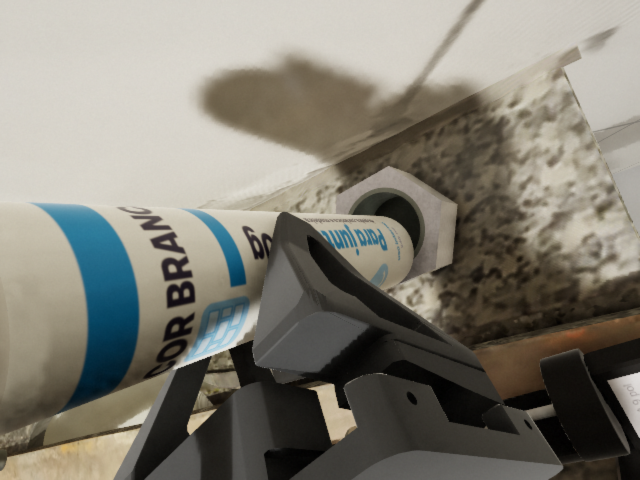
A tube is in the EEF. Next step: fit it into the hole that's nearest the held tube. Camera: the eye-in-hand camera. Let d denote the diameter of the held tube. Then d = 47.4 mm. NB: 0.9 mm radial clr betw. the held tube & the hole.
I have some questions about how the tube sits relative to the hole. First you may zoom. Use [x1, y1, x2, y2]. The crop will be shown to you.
[180, 90, 440, 350]
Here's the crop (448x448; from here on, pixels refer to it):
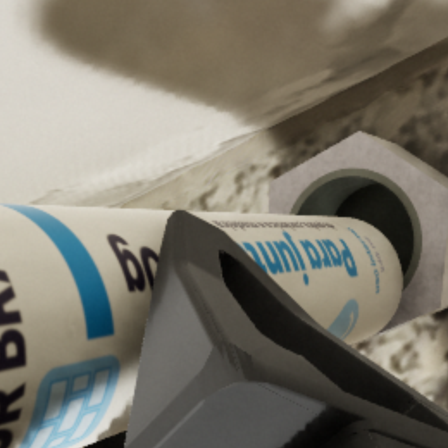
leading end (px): (341, 280)
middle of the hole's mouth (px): (349, 241)
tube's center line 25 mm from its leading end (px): (314, 284)
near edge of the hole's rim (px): (413, 235)
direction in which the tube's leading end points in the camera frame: [0.49, -0.03, 0.87]
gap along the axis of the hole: 4.1 mm
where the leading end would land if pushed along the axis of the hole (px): (345, 279)

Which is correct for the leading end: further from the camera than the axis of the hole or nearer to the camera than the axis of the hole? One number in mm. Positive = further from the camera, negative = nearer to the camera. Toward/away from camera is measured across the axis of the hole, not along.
+3.1

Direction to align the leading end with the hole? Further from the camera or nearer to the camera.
nearer

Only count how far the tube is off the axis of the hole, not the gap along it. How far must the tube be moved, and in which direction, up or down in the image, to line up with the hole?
14.4 mm up

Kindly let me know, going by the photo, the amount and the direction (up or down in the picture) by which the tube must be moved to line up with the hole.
Up, 14.4 mm

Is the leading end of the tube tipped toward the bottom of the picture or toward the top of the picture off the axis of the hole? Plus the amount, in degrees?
1° up
